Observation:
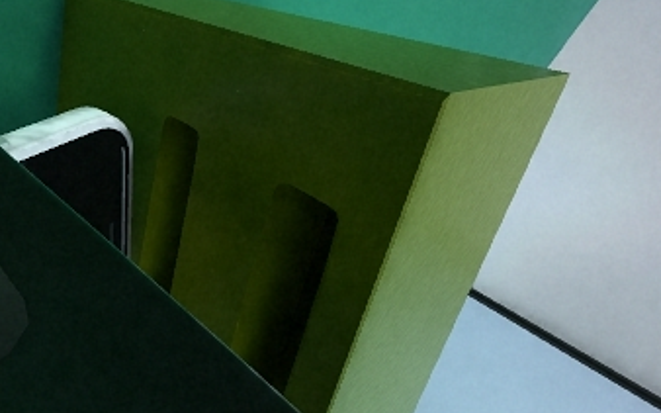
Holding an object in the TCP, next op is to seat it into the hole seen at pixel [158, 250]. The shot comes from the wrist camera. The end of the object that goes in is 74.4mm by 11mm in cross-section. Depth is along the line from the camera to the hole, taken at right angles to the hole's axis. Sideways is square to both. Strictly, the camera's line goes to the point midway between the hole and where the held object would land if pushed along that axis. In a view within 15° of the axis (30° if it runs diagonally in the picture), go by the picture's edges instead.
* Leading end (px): (121, 216)
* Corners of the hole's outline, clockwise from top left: (163, 110), (200, 132), (154, 376), (127, 338)
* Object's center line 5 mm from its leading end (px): (108, 223)
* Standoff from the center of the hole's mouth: 5.7 mm
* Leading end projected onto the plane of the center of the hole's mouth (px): (138, 212)
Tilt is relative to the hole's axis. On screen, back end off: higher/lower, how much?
Lower, 12°
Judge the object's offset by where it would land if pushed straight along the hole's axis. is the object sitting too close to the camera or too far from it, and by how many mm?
too far from the camera, 4.3 mm
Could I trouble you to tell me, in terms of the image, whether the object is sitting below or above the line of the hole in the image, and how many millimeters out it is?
Above, 11.2 mm
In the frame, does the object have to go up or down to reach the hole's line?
It has to go down in the frame.
